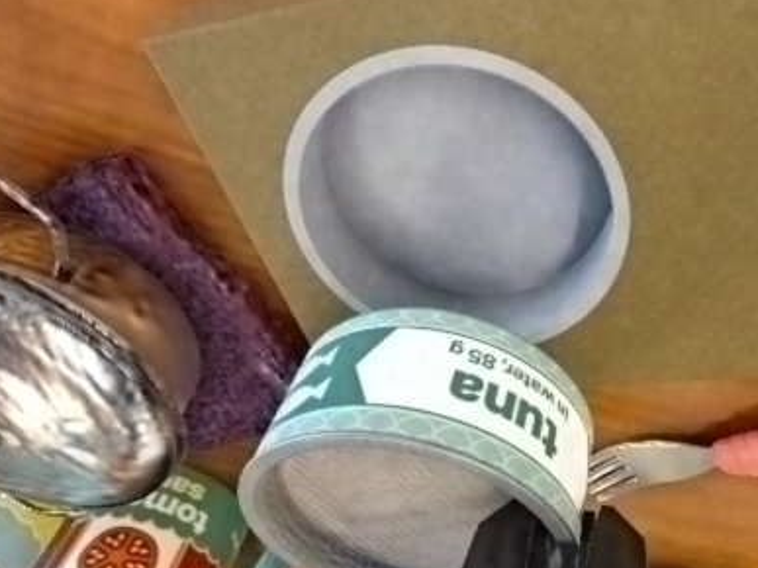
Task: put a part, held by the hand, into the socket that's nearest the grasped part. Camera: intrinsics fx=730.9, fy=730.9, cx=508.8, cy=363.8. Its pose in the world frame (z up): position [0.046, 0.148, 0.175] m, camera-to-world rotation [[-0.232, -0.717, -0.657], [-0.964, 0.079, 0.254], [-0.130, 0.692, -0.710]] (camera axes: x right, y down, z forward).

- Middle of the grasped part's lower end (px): (446, 415)
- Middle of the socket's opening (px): (454, 223)
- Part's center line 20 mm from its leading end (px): (422, 492)
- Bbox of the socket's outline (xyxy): [299, 64, 613, 341]
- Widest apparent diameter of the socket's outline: 323 px
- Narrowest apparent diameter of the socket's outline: 269 px
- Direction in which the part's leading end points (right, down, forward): [0.18, -0.72, 0.67]
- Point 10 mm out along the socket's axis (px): (445, 251)
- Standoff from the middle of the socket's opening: 28 mm
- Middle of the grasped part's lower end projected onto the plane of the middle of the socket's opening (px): (467, 331)
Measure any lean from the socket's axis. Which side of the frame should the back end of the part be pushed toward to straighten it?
Right
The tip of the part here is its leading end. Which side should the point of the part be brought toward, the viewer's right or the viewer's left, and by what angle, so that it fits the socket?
The viewer's left, 2°
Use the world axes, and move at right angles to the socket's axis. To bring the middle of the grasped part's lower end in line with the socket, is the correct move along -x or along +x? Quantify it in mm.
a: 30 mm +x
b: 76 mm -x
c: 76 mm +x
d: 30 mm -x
a
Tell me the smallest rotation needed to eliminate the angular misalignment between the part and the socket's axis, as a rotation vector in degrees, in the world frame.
[3, 2, 0]
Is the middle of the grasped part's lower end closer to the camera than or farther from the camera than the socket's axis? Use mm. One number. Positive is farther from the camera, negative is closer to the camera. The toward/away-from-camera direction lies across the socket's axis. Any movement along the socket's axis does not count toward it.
29
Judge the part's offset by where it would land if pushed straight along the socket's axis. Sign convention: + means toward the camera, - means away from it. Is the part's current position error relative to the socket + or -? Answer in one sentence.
The error is -.
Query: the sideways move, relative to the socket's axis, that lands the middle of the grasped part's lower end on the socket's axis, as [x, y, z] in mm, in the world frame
[30.3, -5.5, 0.0]
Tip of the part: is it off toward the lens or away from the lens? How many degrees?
Toward the lens, 3°
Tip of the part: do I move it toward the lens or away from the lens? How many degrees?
Away from the lens, 3°
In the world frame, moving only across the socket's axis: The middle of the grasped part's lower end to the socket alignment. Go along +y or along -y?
-y
